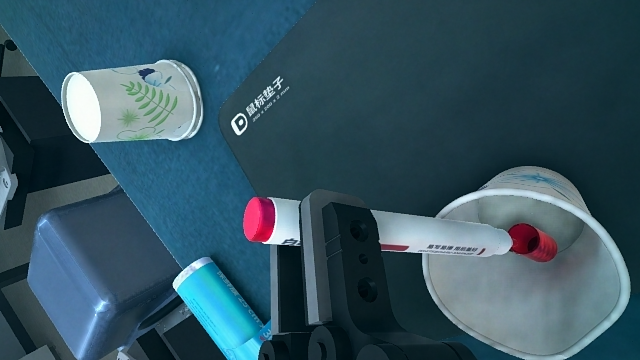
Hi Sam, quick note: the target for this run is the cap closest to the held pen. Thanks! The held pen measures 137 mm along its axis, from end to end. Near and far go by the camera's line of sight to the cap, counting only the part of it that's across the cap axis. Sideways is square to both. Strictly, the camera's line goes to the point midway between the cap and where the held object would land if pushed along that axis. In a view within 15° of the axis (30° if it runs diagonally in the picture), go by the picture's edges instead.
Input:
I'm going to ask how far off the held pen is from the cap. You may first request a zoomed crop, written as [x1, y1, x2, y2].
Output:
[460, 210, 560, 310]
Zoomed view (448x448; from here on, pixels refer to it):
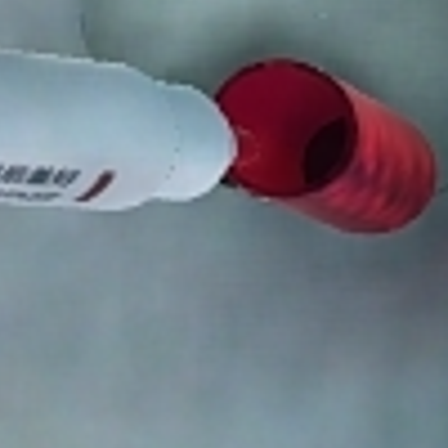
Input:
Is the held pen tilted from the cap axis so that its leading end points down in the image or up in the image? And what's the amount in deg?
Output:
Up, 11°
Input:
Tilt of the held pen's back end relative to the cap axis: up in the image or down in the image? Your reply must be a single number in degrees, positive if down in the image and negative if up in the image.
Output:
11
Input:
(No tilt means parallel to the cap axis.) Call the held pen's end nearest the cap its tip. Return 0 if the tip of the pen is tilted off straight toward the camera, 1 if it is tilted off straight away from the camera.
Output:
0
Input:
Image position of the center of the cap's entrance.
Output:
(279, 128)
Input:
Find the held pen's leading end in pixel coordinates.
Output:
(246, 148)
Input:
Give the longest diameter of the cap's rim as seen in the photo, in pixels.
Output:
133 px
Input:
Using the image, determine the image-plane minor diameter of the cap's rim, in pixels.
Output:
121 px
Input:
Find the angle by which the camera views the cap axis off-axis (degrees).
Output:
19°
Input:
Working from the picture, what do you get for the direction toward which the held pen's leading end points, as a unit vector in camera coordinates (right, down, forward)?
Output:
[0.84, 0.14, 0.52]
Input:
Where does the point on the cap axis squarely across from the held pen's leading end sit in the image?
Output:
(256, 116)
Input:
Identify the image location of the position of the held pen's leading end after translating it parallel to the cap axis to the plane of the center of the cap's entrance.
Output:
(269, 159)
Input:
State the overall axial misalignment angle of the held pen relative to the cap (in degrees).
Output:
14°
